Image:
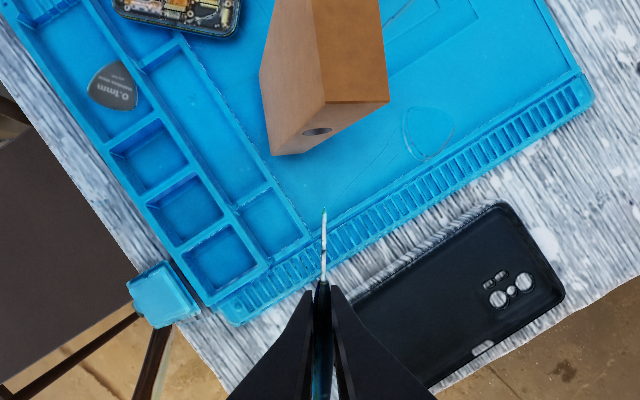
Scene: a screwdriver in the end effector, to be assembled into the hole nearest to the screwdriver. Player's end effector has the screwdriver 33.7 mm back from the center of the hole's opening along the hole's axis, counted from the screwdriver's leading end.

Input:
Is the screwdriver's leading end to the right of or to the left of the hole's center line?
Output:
left

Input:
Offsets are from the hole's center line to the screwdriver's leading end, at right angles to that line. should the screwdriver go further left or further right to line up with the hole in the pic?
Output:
further right

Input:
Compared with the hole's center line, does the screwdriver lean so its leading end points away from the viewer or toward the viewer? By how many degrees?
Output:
away, 7°

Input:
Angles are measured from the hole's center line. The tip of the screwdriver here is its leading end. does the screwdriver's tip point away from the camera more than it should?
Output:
yes

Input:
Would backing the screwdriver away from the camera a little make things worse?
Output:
Yes

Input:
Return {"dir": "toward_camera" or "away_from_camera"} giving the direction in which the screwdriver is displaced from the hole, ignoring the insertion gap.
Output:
{"dir": "away_from_camera"}

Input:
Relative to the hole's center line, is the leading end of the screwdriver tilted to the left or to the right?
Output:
right

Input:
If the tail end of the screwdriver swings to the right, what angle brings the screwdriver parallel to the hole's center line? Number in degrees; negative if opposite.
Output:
9
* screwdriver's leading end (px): [324, 207]
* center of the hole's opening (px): [317, 131]
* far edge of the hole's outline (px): [317, 134]
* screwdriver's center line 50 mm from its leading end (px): [322, 317]
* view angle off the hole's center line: 78°
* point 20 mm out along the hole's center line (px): [323, 177]
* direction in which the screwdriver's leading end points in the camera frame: [0.02, -1.00, 0.04]
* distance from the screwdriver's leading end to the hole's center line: 4 mm
